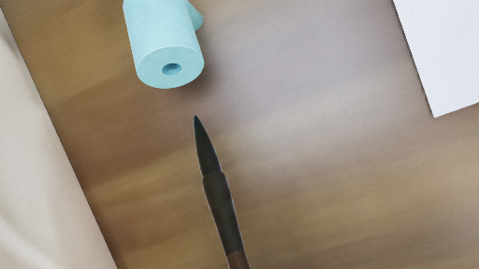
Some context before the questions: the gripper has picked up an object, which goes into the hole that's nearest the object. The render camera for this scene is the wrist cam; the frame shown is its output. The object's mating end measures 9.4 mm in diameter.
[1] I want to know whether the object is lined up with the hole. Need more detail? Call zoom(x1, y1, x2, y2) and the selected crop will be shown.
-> zoom(110, 20, 250, 160)
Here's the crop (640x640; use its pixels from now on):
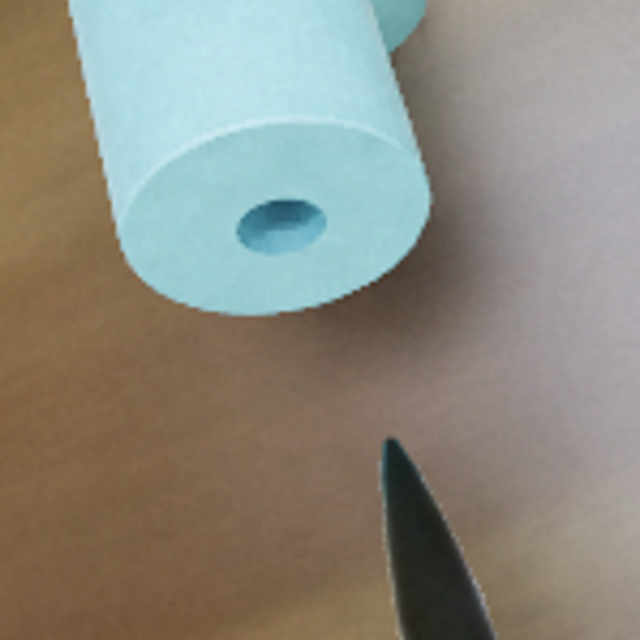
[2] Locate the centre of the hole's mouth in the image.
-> (281, 227)
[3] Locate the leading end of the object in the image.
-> (389, 439)
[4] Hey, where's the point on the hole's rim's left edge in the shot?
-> (237, 237)
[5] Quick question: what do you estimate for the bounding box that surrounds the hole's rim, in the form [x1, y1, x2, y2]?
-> [236, 198, 326, 254]
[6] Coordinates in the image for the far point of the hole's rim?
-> (289, 253)
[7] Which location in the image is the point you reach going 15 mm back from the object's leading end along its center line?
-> (419, 539)
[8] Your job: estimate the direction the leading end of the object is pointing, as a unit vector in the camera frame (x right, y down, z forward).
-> [-0.31, -0.78, 0.54]
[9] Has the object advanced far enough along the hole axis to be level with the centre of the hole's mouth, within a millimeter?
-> No
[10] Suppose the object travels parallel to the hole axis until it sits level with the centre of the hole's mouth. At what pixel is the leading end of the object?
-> (338, 261)
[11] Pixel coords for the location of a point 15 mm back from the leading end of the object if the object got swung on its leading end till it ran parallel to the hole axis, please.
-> (422, 553)
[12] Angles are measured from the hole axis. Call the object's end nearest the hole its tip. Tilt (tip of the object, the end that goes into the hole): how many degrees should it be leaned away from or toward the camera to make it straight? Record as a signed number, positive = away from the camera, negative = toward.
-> -13°
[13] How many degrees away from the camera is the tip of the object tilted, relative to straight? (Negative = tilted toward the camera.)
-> 13°
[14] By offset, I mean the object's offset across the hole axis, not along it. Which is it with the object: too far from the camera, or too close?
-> Too far from the camera, 9.2 mm.
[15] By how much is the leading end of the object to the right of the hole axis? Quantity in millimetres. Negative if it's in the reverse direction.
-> 5.5
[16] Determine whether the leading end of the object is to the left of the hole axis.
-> No
